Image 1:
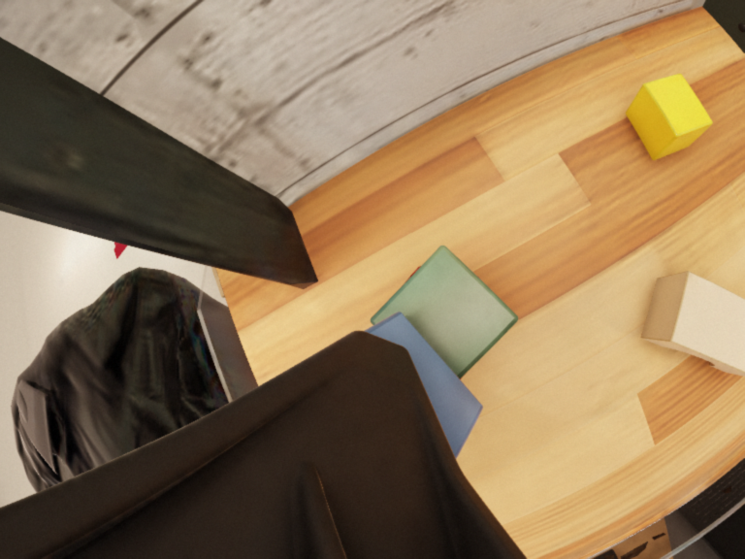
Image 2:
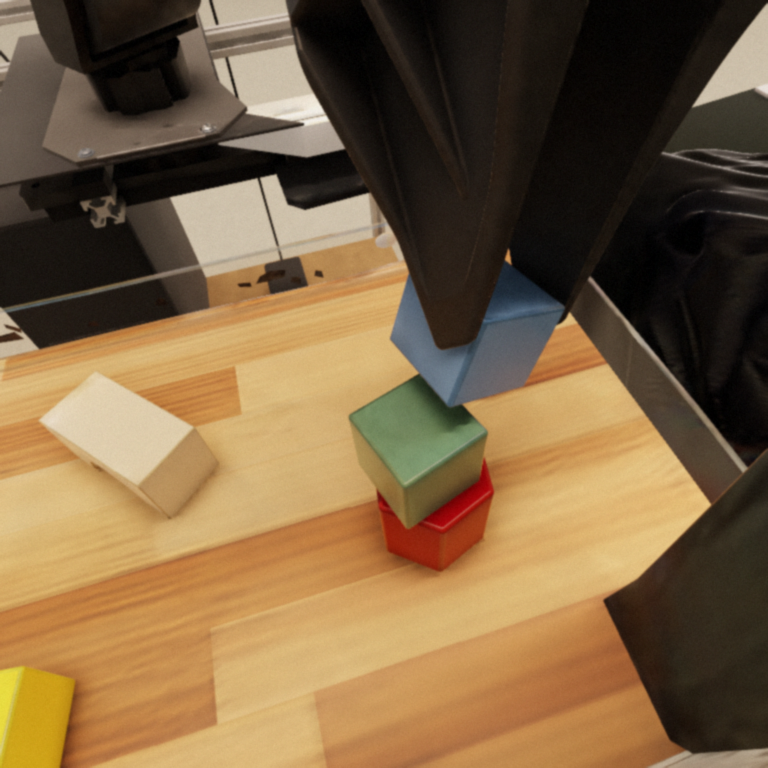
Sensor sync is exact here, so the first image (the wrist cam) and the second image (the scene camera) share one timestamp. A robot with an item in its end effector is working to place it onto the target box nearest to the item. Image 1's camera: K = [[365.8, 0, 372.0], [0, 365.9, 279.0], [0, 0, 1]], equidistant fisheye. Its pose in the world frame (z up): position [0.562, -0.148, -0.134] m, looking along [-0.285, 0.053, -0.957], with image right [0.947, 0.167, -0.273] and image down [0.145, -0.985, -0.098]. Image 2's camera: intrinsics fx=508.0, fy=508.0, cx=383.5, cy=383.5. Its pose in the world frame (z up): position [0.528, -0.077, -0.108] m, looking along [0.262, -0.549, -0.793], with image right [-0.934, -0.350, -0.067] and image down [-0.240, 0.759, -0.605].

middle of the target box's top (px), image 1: [442, 320]
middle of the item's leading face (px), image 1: [404, 389]
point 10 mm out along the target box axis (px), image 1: [439, 320]
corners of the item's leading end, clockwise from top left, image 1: [334, 372], [400, 308], [486, 406], [406, 456]
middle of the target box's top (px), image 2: [416, 422]
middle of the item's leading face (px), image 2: [455, 363]
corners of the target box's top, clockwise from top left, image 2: [345, 414], [427, 366], [490, 431], [404, 488]
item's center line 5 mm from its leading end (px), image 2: [461, 350]
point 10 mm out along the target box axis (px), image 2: [416, 402]
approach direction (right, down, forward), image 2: [0.07, 0.61, 0.79]
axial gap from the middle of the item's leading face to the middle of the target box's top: 6.7 mm
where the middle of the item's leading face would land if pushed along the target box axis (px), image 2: [454, 377]
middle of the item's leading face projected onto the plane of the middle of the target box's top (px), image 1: [408, 384]

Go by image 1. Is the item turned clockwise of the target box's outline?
Yes.

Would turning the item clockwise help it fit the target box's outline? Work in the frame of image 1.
No.

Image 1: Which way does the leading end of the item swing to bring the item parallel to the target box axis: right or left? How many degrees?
13.9° left

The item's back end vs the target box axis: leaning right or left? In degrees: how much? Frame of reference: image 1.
13.9° left

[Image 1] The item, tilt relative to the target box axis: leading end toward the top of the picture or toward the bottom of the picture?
up

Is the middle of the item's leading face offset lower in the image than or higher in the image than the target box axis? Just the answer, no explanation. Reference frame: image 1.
lower

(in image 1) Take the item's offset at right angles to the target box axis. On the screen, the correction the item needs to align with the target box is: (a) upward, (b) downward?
(a) upward

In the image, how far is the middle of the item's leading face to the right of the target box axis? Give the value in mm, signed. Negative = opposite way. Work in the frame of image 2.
10.6

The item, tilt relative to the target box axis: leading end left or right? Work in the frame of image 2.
left

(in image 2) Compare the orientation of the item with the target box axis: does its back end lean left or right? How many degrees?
15.3° right
